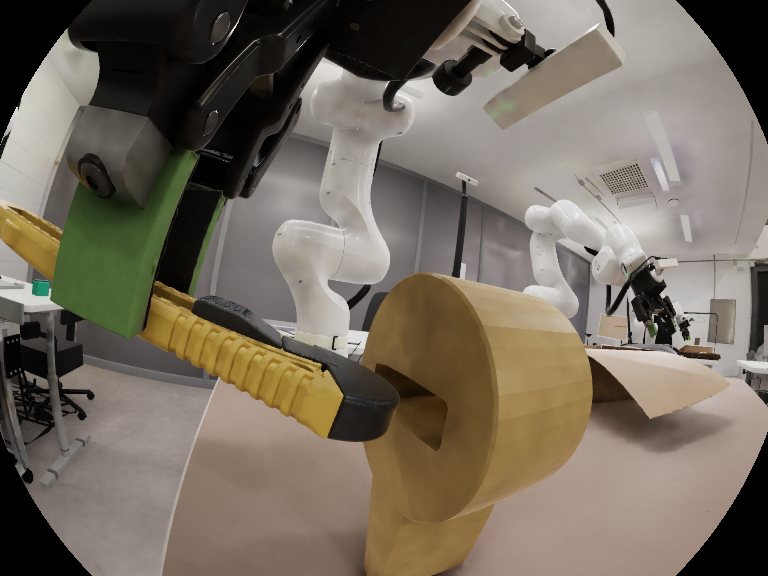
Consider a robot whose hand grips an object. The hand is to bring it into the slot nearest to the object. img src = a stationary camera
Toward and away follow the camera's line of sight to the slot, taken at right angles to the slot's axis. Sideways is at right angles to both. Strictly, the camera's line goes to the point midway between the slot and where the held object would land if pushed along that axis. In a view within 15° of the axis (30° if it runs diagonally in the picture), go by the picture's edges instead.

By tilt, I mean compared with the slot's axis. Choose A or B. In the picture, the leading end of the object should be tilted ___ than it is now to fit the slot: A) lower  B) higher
B
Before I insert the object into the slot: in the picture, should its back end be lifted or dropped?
Dropped
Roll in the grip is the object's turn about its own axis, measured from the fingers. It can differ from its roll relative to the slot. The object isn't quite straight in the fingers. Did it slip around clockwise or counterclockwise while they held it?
It slipped around counterclockwise, 2 degrees.
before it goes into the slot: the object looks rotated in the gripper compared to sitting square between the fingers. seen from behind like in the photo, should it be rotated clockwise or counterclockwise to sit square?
clockwise
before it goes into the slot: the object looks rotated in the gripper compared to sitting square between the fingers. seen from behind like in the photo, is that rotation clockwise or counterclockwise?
counterclockwise
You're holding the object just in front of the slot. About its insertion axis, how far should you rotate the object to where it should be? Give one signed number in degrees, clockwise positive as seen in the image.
-4°
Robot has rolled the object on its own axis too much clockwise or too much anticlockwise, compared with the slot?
clockwise
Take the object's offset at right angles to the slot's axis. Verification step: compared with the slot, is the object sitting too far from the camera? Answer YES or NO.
NO
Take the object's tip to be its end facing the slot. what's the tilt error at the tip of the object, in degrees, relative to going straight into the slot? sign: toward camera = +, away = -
-5°
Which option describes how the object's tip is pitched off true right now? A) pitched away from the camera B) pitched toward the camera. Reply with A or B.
A
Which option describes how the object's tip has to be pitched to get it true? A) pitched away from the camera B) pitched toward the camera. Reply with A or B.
B
